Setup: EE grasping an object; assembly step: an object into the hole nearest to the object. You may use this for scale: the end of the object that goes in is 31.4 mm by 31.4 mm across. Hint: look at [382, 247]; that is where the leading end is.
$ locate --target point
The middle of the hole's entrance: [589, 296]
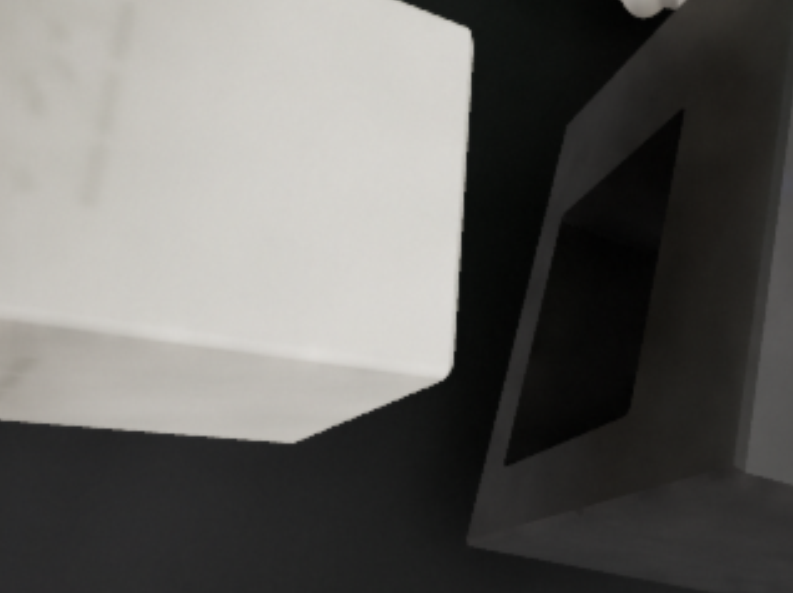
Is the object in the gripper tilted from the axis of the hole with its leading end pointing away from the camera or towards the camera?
away
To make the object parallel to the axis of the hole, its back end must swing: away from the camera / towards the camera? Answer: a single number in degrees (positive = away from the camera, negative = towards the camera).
14.4
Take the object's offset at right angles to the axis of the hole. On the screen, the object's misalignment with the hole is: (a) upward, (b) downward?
(b) downward
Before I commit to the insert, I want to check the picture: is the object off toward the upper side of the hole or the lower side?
It's off toward the lower side in the picture.
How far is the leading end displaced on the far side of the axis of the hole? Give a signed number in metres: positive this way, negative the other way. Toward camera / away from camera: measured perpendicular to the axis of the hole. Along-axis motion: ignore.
-0.0063
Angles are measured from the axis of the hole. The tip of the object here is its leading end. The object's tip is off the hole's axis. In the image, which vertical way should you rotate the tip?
Down
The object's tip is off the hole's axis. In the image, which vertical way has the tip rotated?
Up
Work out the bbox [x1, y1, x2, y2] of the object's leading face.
[296, 27, 478, 445]
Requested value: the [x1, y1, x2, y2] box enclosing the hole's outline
[502, 105, 685, 468]
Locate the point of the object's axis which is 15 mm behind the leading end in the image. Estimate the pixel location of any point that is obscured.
[201, 207]
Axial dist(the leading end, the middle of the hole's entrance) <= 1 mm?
no
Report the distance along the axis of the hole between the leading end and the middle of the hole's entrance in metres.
0.0221 m
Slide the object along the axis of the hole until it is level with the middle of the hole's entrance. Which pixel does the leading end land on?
[601, 318]
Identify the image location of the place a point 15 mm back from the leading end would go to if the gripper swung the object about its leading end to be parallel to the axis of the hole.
[202, 189]
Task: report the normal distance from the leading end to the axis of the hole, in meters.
0.0065
